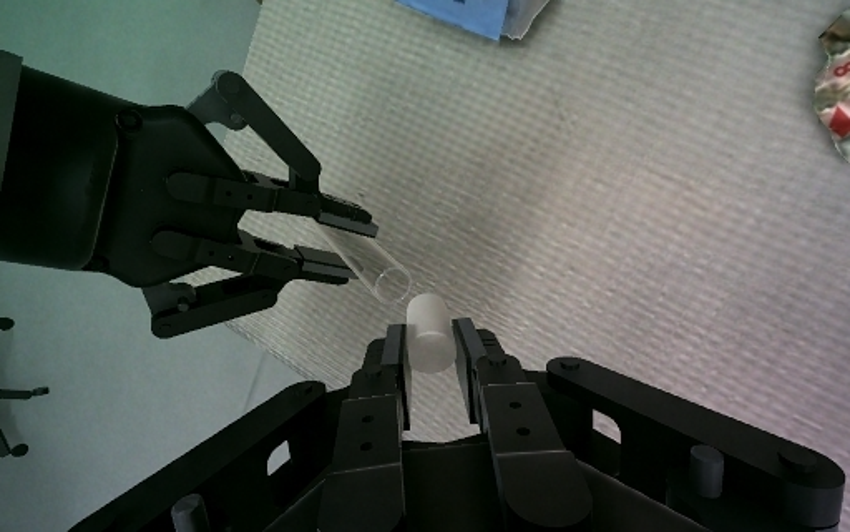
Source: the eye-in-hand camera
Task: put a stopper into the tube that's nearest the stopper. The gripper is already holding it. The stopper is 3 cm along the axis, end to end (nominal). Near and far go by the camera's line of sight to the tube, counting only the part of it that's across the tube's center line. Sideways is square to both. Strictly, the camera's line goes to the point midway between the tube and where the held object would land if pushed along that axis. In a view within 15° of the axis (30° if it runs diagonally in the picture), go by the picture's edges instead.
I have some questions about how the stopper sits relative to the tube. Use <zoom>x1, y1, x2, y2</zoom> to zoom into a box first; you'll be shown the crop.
<zoom>350, 200, 530, 380</zoom>
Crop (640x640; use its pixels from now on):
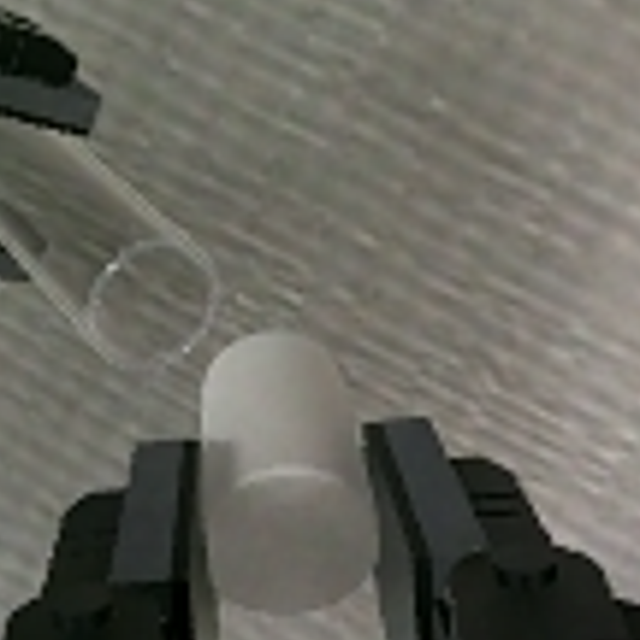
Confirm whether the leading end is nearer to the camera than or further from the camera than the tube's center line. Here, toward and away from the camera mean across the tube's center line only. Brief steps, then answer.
Leading end at [272, 384], tube at [156, 305]
Gap along the axis ≈ 33.5 mm
Pushed straight in, it lands at [151, 270]
Its miss has a component of 28.6 px nearer to the camera
Scale that way ≈ 5.85 px/mm
Offset = 28.6 / 5.85 = 4.9 mm
Answer: Nearer
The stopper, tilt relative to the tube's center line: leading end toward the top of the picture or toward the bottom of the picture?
Up
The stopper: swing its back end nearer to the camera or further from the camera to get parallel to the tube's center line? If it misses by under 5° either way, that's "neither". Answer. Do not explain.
Further
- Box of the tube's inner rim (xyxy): [97, 247, 212, 362]
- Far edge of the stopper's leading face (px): [309, 429]
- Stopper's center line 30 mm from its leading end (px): [289, 549]
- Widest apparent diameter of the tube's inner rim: 128 px
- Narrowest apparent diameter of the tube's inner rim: 101 px
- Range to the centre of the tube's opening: 21.1 cm
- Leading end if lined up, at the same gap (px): [275, 423]
